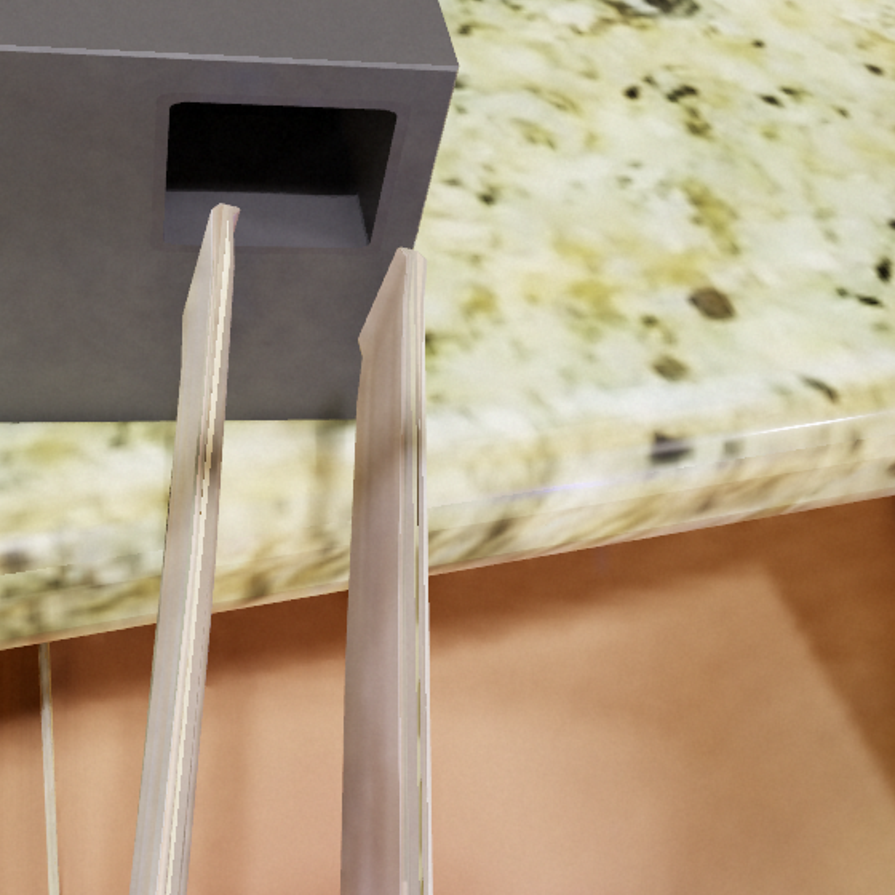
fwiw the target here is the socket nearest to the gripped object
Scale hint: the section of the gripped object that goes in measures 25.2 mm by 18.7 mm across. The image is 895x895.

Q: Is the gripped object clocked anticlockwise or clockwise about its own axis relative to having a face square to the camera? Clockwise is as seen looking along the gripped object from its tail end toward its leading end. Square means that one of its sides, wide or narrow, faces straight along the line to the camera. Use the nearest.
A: Clockwise
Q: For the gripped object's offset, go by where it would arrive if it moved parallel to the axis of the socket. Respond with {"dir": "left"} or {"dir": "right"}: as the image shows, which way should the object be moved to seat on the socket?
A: {"dir": "left"}
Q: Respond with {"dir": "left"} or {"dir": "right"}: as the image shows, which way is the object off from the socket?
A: {"dir": "right"}
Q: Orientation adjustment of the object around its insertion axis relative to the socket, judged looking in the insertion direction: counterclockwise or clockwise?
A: counterclockwise
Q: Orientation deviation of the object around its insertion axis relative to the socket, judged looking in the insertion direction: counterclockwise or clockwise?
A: clockwise
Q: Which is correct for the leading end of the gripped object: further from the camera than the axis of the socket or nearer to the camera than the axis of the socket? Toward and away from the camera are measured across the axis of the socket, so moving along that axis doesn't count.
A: Nearer
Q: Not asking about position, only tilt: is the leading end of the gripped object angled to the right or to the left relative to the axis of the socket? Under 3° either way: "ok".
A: Right
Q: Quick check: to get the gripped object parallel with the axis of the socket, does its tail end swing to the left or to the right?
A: Right
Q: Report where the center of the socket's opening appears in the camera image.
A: [276, 179]
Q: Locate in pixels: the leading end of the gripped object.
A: [302, 277]
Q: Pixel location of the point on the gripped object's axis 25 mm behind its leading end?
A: [294, 443]
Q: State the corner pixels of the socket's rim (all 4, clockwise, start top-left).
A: [169, 101], [398, 110], [369, 248], [162, 244]
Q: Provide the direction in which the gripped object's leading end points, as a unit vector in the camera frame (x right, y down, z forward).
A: [0.02, -0.85, 0.52]
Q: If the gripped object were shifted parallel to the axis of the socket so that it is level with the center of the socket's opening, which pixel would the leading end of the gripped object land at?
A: [278, 152]
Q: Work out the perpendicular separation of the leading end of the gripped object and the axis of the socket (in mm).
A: 4.2
